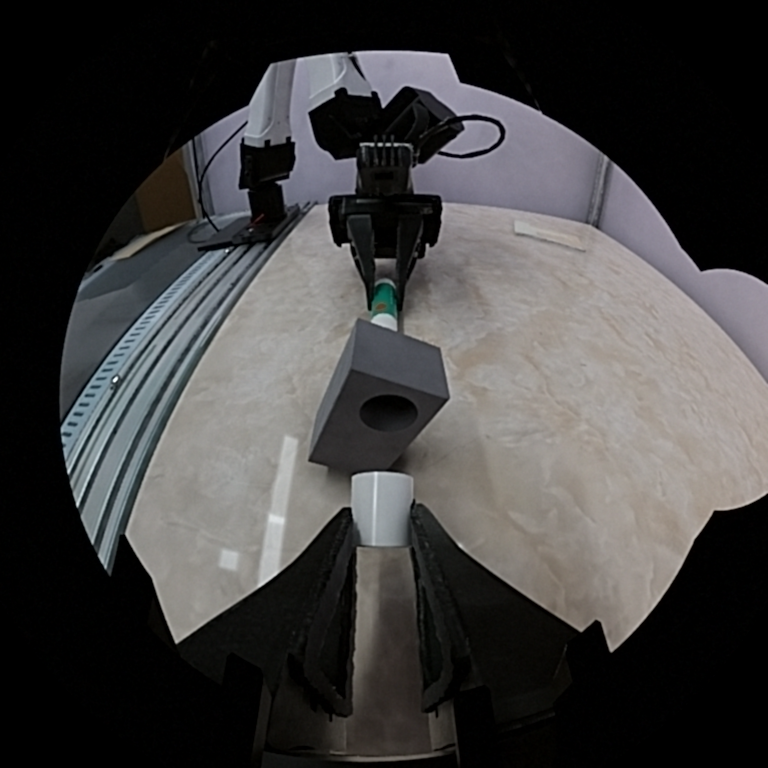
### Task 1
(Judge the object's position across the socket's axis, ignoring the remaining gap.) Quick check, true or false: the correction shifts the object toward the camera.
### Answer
True

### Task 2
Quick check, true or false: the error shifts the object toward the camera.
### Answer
False

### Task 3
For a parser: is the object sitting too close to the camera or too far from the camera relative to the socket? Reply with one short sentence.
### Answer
It is too far from the camera.

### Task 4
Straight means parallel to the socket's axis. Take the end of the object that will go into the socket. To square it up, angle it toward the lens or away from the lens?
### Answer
Away from the lens

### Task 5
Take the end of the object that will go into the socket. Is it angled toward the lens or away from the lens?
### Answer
Toward the lens

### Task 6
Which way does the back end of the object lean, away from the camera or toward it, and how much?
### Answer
Away from the camera, 15 degrees.

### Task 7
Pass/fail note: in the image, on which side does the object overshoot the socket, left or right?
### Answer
Left

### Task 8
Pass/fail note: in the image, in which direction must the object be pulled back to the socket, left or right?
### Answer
Right

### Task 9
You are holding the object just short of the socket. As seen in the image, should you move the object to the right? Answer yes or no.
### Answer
Yes
